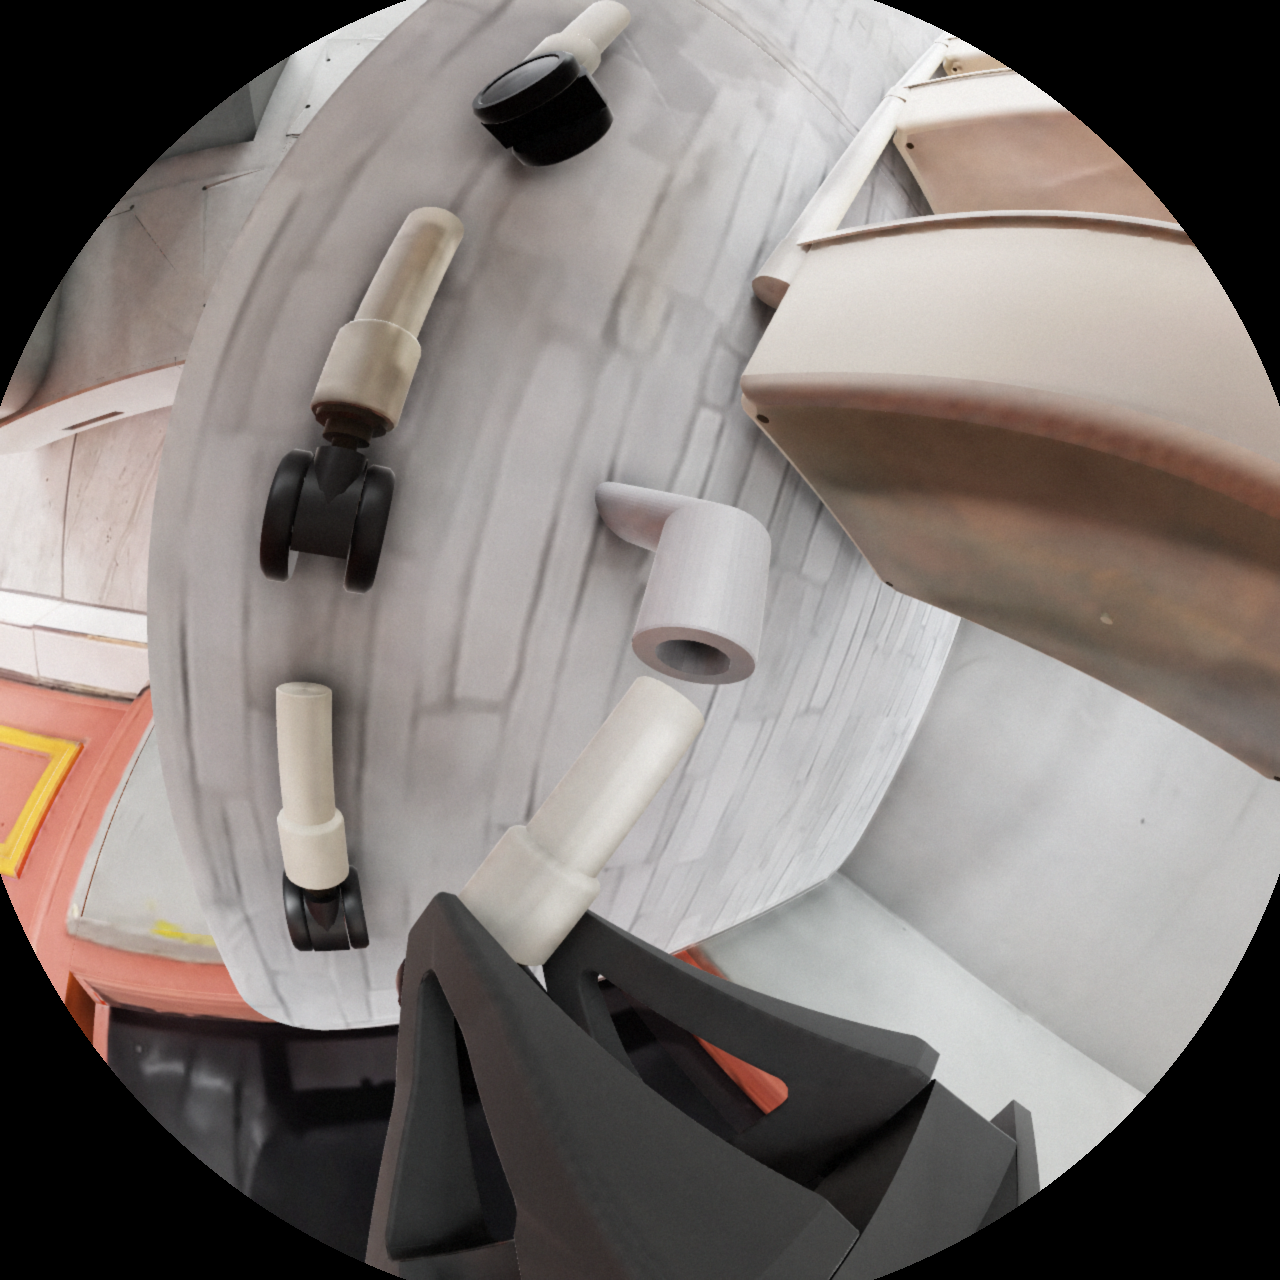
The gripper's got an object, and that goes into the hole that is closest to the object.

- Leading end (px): (671, 700)
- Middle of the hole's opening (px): (692, 658)
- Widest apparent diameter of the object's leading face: 81 px
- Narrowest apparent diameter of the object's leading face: 20 px
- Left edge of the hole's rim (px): (654, 650)
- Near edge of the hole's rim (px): (697, 641)
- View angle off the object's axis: 75 degrees
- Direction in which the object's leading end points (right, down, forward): [0.57, -0.76, 0.31]
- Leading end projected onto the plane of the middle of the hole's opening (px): (683, 646)
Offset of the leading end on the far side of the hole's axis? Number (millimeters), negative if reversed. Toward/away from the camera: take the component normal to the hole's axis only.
-4.7
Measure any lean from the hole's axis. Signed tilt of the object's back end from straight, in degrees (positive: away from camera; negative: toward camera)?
+3°
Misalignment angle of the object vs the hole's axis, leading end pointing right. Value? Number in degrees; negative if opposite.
21
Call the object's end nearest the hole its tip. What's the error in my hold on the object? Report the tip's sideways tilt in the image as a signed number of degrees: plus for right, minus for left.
21°
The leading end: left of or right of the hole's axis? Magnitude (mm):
Left, 2.4 mm
